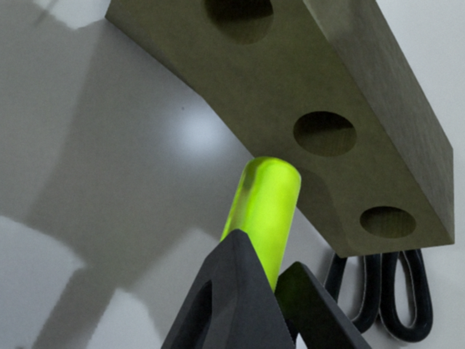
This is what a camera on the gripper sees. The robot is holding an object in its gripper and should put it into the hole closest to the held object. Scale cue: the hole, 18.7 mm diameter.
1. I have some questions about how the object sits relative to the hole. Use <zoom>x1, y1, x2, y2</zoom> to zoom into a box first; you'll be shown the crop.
<zoom>220, 50, 460, 290</zoom>
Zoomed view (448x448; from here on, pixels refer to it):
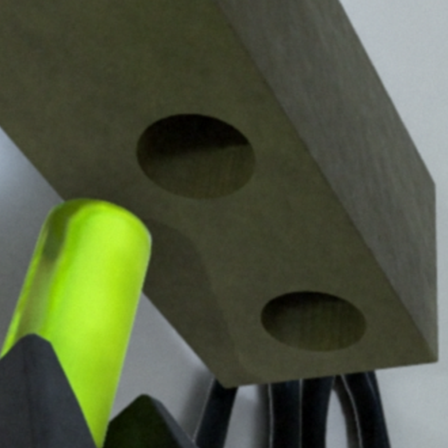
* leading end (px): [99, 227]
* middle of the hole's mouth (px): [194, 158]
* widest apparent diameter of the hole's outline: 120 px
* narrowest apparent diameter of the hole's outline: 84 px
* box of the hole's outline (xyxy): [136, 113, 255, 199]
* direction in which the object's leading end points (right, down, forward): [0.28, -0.82, 0.50]
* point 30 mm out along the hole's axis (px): [162, 311]
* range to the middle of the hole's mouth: 14.4 cm
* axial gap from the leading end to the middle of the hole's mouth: 11.4 mm
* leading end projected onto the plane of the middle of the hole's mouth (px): [114, 176]
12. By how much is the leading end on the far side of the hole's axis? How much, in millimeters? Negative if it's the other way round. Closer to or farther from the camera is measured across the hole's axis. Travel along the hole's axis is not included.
8.4
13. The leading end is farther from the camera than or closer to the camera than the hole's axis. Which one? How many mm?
8.4 mm farther
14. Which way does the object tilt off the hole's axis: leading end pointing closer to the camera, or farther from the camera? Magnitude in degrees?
7° closer
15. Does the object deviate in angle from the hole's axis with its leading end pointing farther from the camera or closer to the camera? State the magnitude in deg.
7° closer
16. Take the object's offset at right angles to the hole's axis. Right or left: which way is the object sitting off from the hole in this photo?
left
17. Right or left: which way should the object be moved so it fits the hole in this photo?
right
